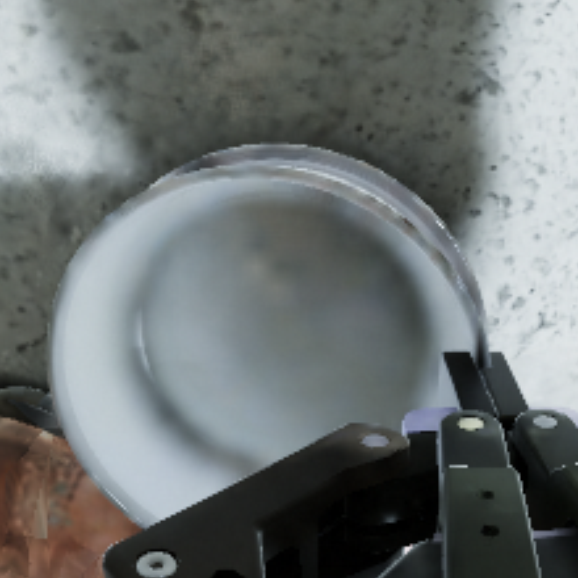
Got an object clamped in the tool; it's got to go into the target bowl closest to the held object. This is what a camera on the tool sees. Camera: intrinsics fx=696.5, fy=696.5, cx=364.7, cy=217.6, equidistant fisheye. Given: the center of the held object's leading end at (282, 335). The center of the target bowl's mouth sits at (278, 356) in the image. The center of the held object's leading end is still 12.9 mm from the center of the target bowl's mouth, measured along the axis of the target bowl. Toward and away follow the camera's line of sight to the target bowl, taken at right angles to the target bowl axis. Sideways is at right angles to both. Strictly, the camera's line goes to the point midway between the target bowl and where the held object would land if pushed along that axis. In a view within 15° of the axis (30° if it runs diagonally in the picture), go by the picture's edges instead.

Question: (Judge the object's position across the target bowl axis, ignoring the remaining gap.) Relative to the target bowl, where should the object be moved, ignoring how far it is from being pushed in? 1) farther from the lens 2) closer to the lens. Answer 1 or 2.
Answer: 1

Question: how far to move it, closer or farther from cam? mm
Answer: farther, 12 mm

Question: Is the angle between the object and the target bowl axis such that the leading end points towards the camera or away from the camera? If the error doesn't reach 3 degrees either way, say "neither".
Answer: neither

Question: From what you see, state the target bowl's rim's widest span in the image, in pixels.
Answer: 389 px

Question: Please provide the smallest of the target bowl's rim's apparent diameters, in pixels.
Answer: 358 px

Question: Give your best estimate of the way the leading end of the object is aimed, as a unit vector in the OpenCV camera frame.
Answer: [0.03, -0.20, 0.98]

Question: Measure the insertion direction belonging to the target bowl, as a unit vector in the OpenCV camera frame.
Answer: [0.02, -0.18, 0.98]

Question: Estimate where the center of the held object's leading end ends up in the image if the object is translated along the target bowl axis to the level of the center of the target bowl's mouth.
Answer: (288, 321)
